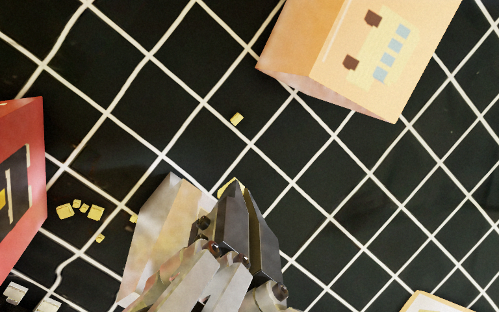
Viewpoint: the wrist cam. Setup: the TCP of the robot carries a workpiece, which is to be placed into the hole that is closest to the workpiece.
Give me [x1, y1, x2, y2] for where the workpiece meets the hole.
[170, 160, 270, 260]
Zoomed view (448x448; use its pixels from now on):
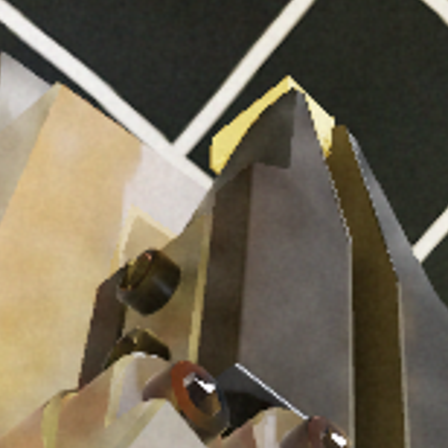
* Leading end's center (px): (235,177)
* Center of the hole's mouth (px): (158,268)
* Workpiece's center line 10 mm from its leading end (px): (301,124)
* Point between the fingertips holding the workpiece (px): (301,108)
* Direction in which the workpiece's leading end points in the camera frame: [-0.75, 0.61, 0.24]
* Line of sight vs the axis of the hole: 45.8°
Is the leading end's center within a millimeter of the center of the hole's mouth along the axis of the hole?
No
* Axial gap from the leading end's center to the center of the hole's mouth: 18.2 mm
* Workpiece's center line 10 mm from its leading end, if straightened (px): (292,135)
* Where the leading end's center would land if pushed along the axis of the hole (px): (139,247)
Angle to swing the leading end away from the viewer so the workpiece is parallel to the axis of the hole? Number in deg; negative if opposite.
18.3
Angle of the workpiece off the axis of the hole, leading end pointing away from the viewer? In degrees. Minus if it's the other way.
-18.3
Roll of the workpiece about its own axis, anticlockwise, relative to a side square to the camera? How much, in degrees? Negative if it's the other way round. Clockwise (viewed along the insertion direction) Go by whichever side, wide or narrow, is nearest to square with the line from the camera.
24.8
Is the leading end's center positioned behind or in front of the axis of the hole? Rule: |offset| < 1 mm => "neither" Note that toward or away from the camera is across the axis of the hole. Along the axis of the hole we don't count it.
neither
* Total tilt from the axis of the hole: 18.5°
